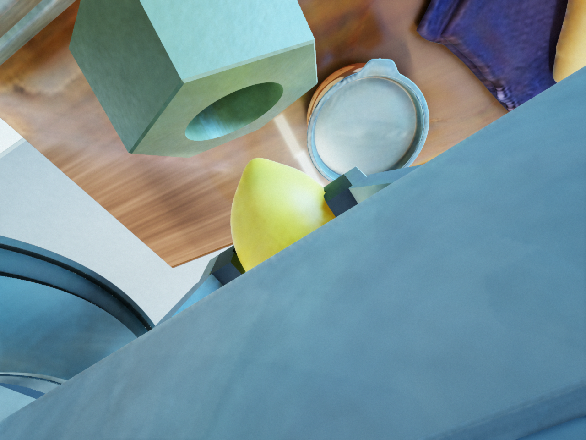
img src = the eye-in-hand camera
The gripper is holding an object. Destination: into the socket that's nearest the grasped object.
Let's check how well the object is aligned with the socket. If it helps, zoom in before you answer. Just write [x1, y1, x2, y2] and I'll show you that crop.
[130, 10, 410, 290]
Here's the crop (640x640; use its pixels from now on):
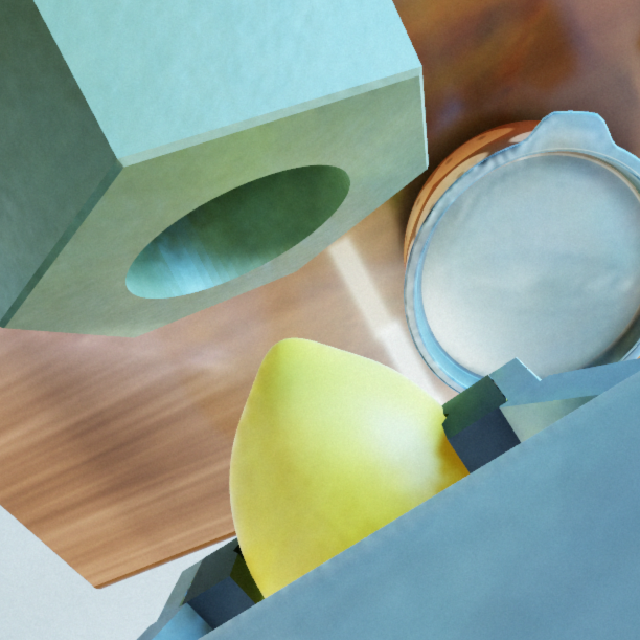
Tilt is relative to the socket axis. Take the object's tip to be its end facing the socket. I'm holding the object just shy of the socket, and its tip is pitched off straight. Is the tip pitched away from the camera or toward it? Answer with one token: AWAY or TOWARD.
AWAY
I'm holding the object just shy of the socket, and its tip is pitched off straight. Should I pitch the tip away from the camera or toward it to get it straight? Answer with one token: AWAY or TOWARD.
TOWARD
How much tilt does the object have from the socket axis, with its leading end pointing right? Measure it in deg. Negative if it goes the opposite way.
0.9
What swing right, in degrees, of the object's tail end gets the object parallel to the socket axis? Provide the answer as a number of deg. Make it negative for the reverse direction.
0.9
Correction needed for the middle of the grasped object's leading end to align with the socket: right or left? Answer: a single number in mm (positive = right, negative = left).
2.0
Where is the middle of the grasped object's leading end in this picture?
[280, 341]
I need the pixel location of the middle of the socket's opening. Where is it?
[241, 238]
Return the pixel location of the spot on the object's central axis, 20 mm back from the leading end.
[335, 454]
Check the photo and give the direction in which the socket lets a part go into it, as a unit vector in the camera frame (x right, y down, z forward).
[-0.45, -0.88, -0.12]
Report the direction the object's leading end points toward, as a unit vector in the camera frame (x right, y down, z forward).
[-0.44, -0.89, -0.08]
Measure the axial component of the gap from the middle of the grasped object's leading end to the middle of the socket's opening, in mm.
16.6
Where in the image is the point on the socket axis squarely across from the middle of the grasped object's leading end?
[291, 335]
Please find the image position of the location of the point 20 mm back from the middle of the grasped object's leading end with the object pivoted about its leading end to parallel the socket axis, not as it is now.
[337, 453]
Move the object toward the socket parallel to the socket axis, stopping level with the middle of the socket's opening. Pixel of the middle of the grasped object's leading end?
[230, 244]
